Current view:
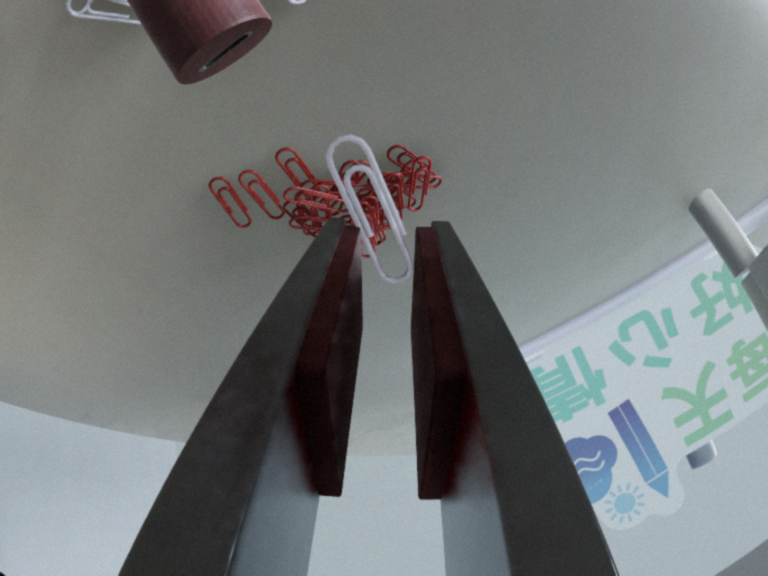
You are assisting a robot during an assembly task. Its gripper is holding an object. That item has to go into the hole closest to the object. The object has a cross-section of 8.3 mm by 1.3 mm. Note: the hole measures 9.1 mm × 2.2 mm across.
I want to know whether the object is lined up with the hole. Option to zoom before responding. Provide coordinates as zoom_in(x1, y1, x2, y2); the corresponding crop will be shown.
zoom_in(90, 0, 460, 370)
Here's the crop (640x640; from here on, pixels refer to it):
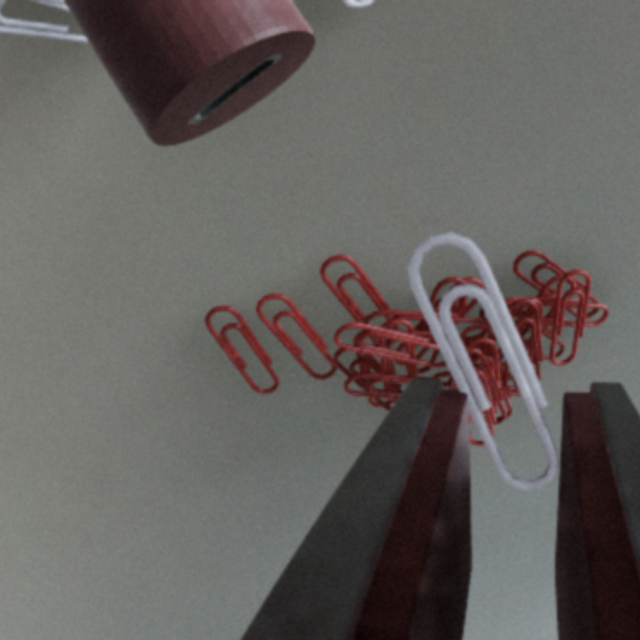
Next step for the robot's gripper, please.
Swing the object's rear end 7.3 deg right, pivoting on its leading end. Shift the object 8 mm left and 5 mm to the near side. Then push it straight in.
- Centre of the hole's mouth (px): (233, 89)
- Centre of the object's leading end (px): (430, 235)
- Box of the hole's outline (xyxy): [195, 59, 273, 119]
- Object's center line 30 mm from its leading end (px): (543, 485)
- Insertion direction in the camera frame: [-0.50, -0.76, -0.41]
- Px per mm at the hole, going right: 11.0
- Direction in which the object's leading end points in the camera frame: [-0.39, -0.82, -0.42]
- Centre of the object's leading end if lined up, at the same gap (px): (360, 281)
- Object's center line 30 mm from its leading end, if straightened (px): (574, 470)
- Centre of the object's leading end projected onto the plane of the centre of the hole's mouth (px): (313, 55)
